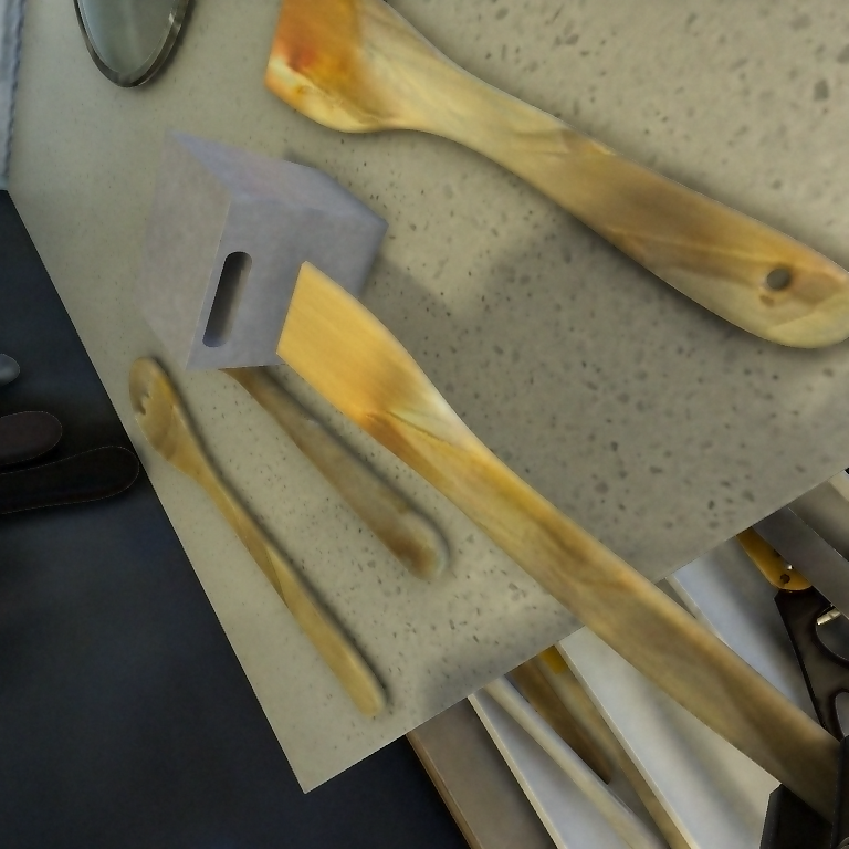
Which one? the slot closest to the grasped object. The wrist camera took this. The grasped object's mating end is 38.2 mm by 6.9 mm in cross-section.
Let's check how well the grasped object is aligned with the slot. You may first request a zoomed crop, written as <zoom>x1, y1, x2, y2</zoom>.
<zoom>140, 120, 650, 630</zoom>
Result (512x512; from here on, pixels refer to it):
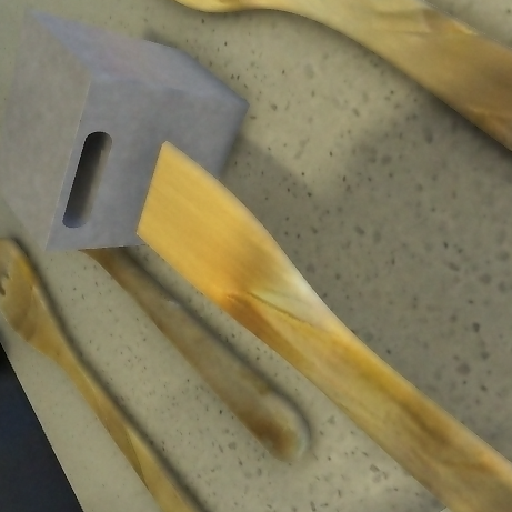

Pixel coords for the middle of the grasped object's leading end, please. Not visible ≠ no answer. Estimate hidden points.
[151, 189]

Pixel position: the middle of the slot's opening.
[87, 182]

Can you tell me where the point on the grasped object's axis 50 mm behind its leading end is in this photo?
[241, 263]

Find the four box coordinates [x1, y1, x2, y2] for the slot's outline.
[63, 131, 111, 228]

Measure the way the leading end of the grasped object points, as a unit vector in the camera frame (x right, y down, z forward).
[-0.69, -0.58, 0.43]

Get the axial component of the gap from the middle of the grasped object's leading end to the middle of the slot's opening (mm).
21.8 mm

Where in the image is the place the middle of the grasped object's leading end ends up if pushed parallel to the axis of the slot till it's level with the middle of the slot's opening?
[121, 157]

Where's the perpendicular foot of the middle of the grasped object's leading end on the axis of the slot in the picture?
[116, 216]

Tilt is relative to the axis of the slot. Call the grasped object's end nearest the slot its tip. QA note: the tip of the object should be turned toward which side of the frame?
Right

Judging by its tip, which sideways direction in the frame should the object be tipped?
Right

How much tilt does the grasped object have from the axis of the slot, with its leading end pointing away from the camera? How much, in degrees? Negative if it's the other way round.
2

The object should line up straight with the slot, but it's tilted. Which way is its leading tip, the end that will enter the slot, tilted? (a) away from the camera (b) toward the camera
a

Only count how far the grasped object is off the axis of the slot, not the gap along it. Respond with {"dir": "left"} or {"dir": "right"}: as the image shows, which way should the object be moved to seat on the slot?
{"dir": "left"}

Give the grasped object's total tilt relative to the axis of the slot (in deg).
5°
